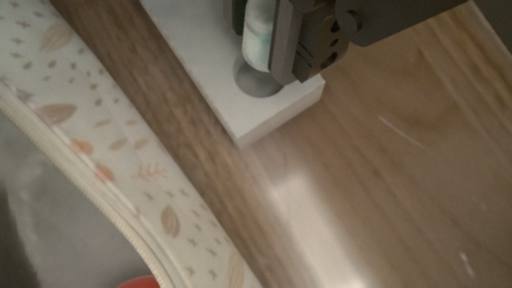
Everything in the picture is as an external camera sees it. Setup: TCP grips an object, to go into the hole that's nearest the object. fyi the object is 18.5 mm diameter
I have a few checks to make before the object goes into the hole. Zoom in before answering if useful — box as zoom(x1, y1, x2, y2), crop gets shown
zoom(190, 0, 360, 170)
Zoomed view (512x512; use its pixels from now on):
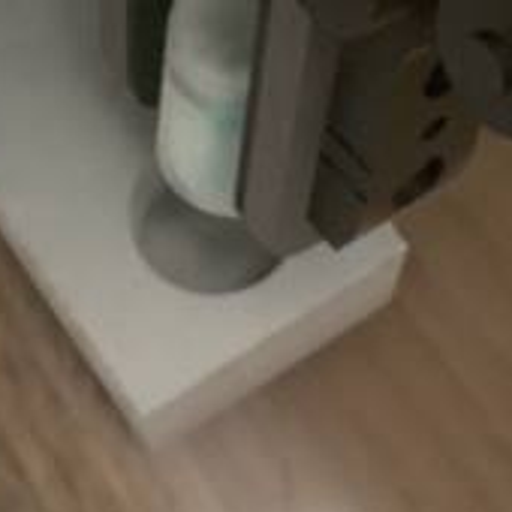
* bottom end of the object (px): (241, 149)
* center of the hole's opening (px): (213, 212)
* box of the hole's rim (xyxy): [128, 132, 299, 295]
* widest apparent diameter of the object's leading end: 168 px
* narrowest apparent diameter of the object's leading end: 133 px
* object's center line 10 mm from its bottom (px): (245, 88)
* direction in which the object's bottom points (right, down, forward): [-0.02, 0.47, 0.88]
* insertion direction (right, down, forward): [0.02, 0.21, 0.98]
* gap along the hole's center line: 8.8 mm
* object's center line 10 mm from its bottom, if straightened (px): (241, 110)
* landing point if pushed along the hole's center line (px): (241, 179)
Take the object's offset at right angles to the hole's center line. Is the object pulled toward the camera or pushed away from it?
pushed
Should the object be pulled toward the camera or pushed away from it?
pulled
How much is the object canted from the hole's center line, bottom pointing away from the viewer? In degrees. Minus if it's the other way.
-16
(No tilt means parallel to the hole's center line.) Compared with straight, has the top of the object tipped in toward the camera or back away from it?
It has tipped 16 degrees back away from the camera.
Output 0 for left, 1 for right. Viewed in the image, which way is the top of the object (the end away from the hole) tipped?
1
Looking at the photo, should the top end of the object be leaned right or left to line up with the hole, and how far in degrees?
Left, 3°
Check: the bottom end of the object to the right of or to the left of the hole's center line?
right
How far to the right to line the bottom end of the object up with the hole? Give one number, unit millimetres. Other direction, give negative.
-3.2
